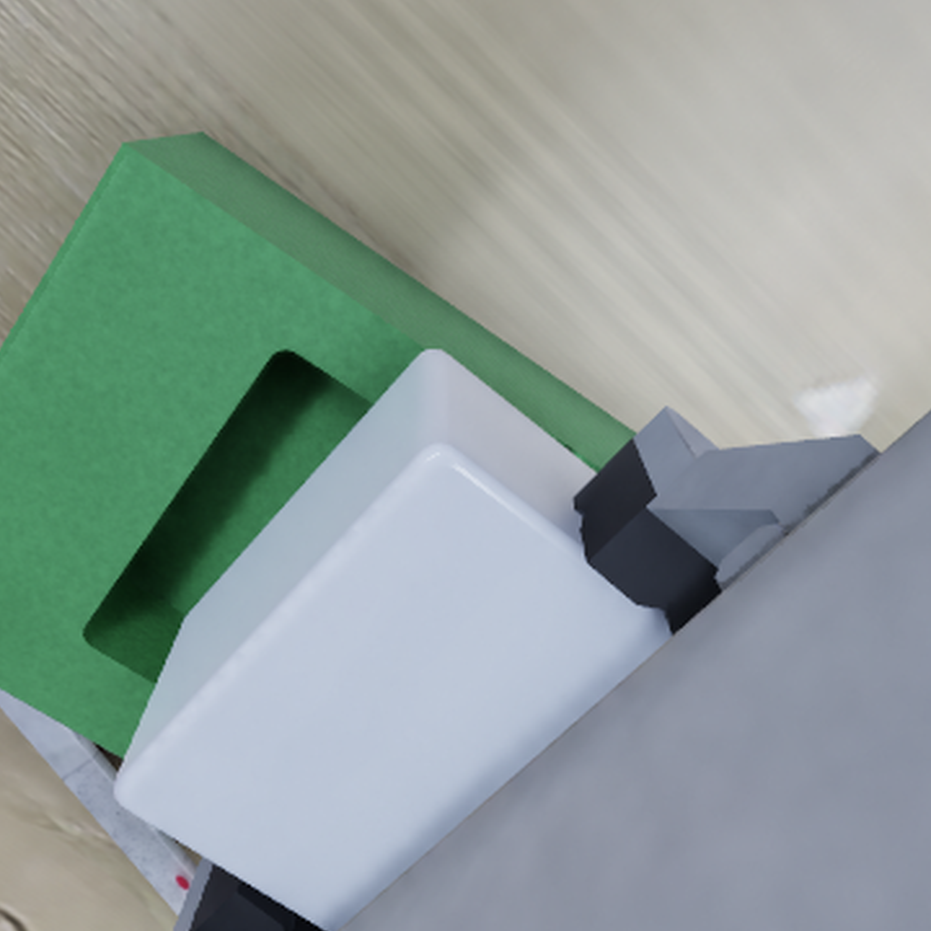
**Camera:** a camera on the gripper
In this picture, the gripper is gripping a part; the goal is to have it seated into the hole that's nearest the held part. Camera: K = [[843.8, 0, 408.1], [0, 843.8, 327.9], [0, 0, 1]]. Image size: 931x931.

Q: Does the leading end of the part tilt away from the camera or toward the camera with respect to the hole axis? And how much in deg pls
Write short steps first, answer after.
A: If it were straight, the part would be seen about 33° from end-on
It's seen about 36° from end-on
Its back end leans 36 - 33 = 3° away from the camera, so its leading end points toward the camera
=> toward, 3°

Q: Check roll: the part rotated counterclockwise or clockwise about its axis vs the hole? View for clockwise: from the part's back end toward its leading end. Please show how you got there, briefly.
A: Across its leading end, its midline runs from (296, 490) to (598, 710)
Matched to the hole, that would run from (286, 503) to (608, 699)
So it's rolled about 5° clockwise
=> clockwise

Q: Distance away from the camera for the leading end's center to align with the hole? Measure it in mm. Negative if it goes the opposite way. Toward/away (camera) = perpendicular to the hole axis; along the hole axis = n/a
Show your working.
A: Leading end at (454, 605), hole at (337, 600)
Gap along the axis ≈ 6.2 mm
Pushed straight in, it lands at (452, 580)
Its miss has a component of 27.0 px toward the camera
Scale that way ≈ 6.01 px/mm
Offset = 27.0 / 6.01 = 4.5 mm
=> 4.5

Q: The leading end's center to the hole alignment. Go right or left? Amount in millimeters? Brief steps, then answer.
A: Leading end at (454, 605), hole at (337, 600)
Gap along the axis ≈ 6.2 mm
Pushed straight in, it lands at (452, 580)
Its miss has a component of 113.4 px right
Scale that way ≈ 6.79 px/mm
Offset = 113.4 / 6.79 = 16.7 mm
=> left, 16.7 mm

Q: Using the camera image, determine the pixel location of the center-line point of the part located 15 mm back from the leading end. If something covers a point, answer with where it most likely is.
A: (459, 680)

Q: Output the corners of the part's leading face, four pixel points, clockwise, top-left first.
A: (431, 339), (737, 585), (472, 822), (176, 625)

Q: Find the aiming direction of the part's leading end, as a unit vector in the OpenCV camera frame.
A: [0.01, -0.30, 0.95]

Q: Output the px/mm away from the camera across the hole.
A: 6.0
